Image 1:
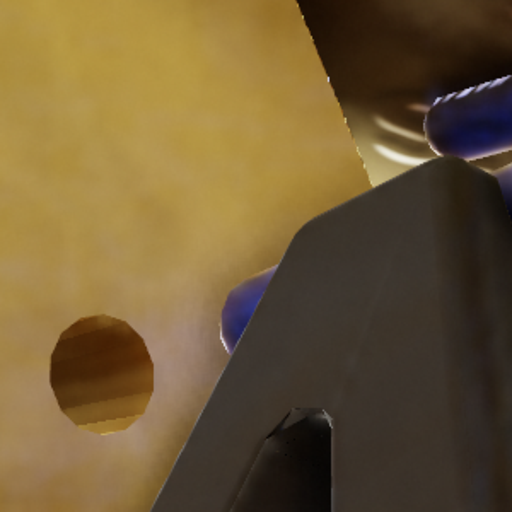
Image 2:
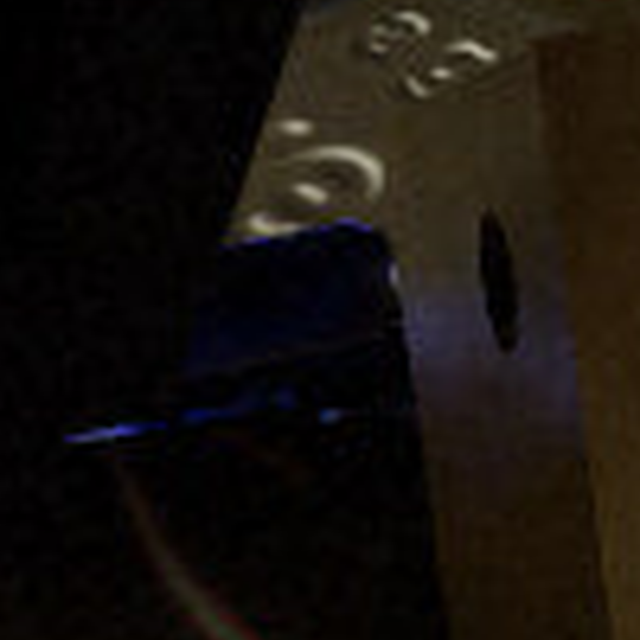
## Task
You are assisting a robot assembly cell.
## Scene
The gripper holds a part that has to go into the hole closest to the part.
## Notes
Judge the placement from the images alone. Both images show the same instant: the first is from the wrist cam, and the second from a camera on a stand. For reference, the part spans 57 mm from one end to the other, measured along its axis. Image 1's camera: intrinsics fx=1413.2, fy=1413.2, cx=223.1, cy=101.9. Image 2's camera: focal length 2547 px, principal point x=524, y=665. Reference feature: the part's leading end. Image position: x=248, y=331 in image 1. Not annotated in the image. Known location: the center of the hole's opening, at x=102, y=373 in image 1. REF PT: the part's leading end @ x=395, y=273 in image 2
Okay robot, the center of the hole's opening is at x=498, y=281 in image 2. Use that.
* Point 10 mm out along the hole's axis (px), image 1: x=176, y=356
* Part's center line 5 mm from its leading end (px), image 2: x=312, y=290
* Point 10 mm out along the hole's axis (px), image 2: x=321, y=305
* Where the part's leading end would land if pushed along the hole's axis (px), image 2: x=457, y=264
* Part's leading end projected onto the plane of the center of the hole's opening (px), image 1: x=219, y=338

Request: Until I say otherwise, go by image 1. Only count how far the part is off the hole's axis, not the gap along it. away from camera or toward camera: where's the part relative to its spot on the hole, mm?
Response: away from camera, 9.9 mm

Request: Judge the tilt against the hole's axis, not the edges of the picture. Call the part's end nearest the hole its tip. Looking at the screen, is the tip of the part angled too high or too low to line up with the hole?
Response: Too low

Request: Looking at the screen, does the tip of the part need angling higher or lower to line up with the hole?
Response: Higher

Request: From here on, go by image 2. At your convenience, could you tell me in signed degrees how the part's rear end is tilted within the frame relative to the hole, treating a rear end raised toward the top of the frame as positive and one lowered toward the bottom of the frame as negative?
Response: -4°

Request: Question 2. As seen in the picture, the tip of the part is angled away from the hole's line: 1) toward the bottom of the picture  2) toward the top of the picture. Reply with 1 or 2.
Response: 2
